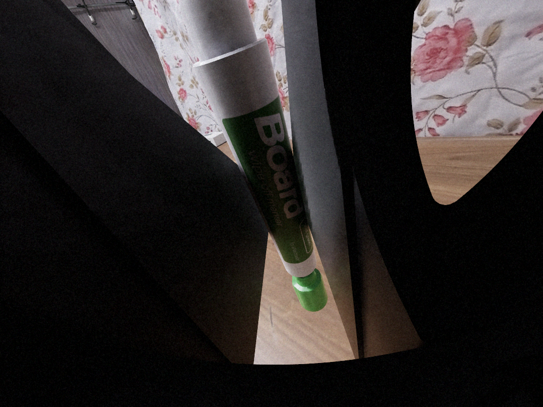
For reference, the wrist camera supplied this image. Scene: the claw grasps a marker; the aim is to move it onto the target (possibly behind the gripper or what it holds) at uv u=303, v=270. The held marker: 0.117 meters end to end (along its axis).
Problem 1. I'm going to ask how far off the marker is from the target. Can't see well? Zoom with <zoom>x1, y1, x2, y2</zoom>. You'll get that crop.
<zoom>250, 200, 350, 300</zoom>
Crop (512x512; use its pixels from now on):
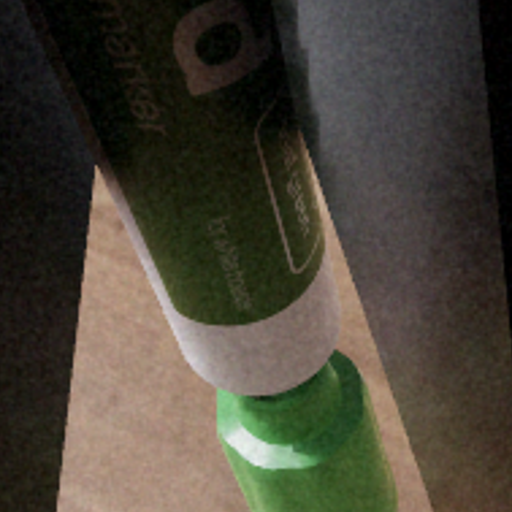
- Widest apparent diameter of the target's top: 100 px
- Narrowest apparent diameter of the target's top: 86 px
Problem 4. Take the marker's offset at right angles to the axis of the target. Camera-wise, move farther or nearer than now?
Nearer
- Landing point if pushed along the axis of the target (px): [268, 346]
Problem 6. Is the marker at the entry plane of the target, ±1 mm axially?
No
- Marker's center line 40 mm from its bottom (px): [169, 56]
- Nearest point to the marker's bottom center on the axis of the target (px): [265, 334]
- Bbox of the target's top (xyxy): [225, 319, 326, 407]
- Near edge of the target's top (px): [290, 404]
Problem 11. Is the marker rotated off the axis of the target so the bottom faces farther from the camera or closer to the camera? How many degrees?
Farther, 8°
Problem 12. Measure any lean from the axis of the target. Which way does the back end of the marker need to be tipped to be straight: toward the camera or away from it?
The back end needs to be tipped away from the camera.
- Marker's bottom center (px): [258, 319]
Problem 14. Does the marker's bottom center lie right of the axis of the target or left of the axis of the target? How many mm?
Left, 0.1 mm
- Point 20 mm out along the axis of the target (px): [229, 234]
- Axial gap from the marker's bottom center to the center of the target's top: 4.6 mm
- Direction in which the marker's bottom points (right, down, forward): [0.27, 0.71, 0.65]
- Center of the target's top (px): [275, 361]
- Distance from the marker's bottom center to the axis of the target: 2.1 mm
